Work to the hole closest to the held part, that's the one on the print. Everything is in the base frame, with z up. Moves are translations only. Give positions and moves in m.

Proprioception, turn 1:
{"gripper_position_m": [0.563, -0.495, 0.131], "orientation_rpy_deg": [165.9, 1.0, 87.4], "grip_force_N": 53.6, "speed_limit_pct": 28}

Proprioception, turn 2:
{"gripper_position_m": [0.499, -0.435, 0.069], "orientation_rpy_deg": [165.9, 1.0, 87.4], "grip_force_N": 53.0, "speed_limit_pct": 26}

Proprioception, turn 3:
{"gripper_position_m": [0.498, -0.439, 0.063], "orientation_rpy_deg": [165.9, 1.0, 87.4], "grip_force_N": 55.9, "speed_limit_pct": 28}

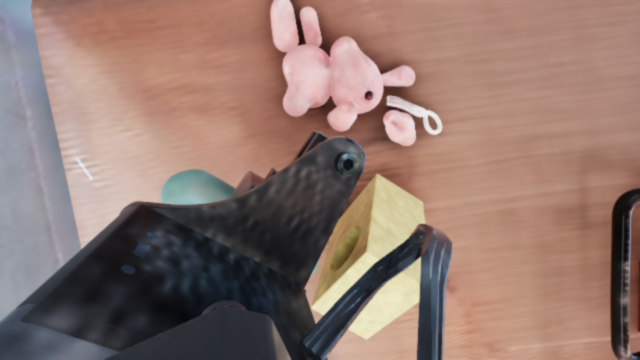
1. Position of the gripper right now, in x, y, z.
[0.498, -0.439, 0.063]
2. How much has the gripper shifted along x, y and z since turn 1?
[-0.065, 0.056, -0.068]
